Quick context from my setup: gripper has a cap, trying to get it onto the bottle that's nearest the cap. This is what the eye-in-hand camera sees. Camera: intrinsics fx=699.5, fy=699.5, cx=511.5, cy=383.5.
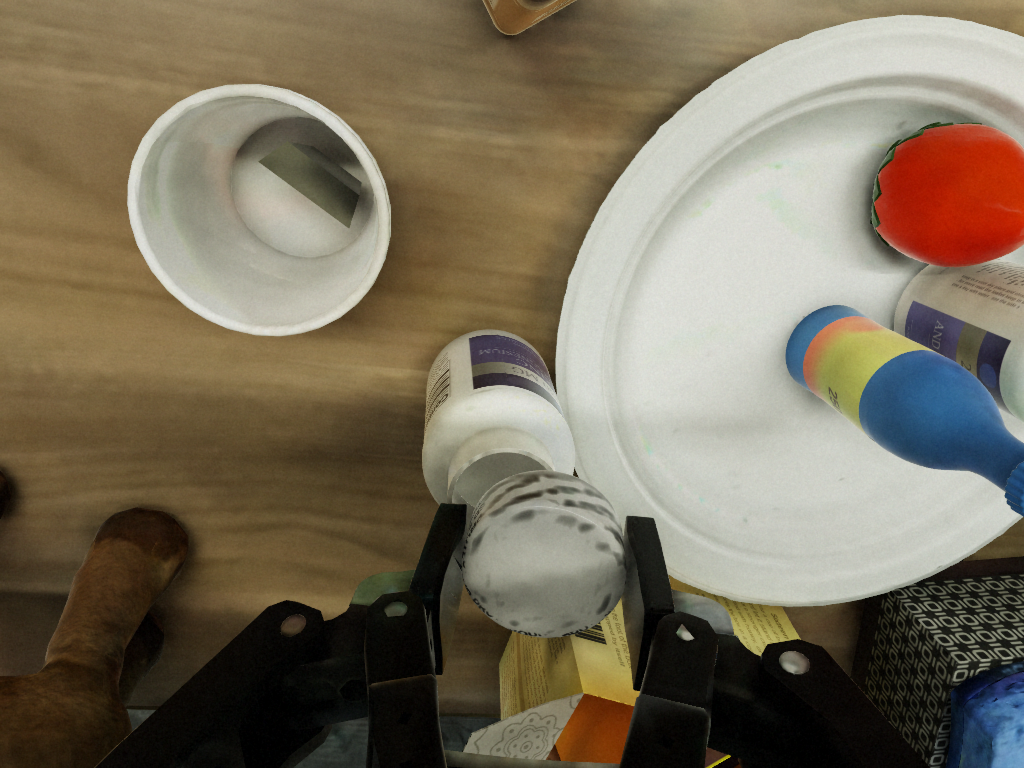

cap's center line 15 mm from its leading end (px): (542, 569)
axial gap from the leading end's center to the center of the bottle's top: 12.5 mm
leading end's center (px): (545, 532)
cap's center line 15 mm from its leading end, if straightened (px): (553, 568)
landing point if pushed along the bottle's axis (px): (539, 506)

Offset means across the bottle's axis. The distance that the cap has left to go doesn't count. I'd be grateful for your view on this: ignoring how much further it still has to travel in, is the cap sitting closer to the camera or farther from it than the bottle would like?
farther

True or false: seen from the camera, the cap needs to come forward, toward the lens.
True
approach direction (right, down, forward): [-0.09, -0.37, 0.92]

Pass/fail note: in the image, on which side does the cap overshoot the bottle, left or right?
Right

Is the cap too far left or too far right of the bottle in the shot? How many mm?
Right, 9.0 mm

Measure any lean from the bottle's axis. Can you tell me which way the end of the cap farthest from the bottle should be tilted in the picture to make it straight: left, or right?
Right

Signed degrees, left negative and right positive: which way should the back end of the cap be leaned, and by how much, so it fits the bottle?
+10°
